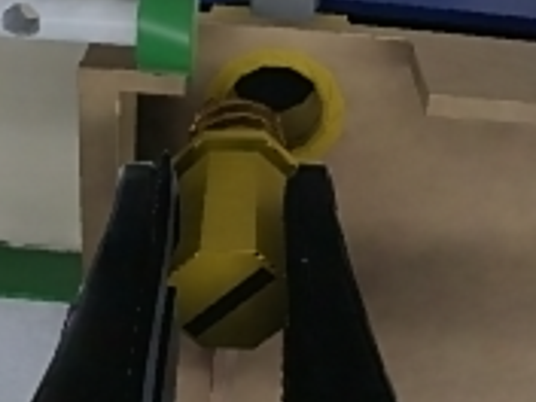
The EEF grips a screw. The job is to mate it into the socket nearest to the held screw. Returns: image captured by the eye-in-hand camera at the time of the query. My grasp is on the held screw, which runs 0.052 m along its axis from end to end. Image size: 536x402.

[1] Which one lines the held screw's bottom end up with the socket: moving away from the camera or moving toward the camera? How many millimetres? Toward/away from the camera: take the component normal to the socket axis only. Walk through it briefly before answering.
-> Leading end at (237, 130), socket at (273, 113)
Gap along the axis ≈ 0.8 mm
Pushed straight in, it lands at (237, 128)
Its miss has a component of 15.5 px away from the camera
Scale that way ≈ 4.49 px/mm
Offset = 15.5 / 4.49 = 3.5 mm
=> Toward, 3.5 mm
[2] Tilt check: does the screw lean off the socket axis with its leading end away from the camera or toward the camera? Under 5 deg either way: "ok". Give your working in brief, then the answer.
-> Leading end at (237, 130)
50 mm back along its center line: (228, 293)
If it were straight, that would be at (226, 294)
The difference has a component of 0.3 px toward the camera
At about 5.14 px/mm, that's 0.3 / 5.14 = 0.1 mm
Its back end leans asin(0.1 / 50) = 0° that way
=> ok
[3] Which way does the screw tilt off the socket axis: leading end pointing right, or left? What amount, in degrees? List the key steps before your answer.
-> Leading end at (237, 130)
50 mm back along its center line: (228, 293)
If it were straight, that would be at (226, 294)
The difference has a component of 1.9 px right
At about 6.72 px/mm, that's 1.9 / 6.72 = 0.3 mm
Its back end leans asin(0.3 / 50) = 0° that way
=> 0 deg
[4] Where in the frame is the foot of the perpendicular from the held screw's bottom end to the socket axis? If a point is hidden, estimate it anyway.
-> (273, 115)
